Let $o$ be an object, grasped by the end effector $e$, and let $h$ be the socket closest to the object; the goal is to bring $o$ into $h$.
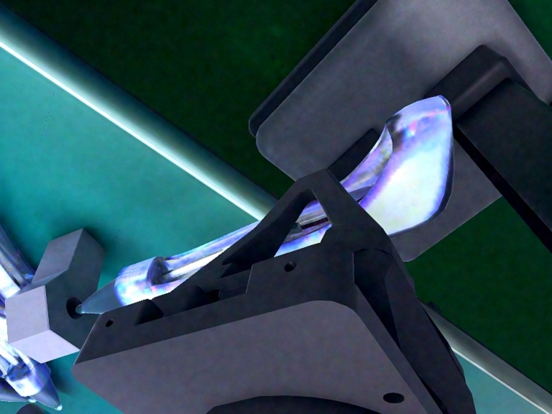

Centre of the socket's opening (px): (74, 308)
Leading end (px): (77, 310)
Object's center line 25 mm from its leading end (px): (116, 295)
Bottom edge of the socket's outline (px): (78, 319)
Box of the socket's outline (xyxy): [66, 296, 83, 319]
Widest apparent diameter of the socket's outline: 23 px
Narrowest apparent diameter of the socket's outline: 16 px
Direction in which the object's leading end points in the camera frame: [-0.87, 0.36, 0.33]
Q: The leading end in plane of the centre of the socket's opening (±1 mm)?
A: Yes
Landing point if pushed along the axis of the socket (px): (75, 311)
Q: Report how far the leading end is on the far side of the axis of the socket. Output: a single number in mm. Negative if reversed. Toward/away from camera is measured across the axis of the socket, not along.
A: 0.1
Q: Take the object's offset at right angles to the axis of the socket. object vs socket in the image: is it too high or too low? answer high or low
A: low
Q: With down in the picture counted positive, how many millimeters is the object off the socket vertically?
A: 1.5 mm
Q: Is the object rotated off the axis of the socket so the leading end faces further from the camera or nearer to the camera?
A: Further
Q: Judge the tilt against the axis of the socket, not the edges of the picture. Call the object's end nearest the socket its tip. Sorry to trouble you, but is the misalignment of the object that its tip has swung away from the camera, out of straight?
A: Yes
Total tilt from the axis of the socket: 8°
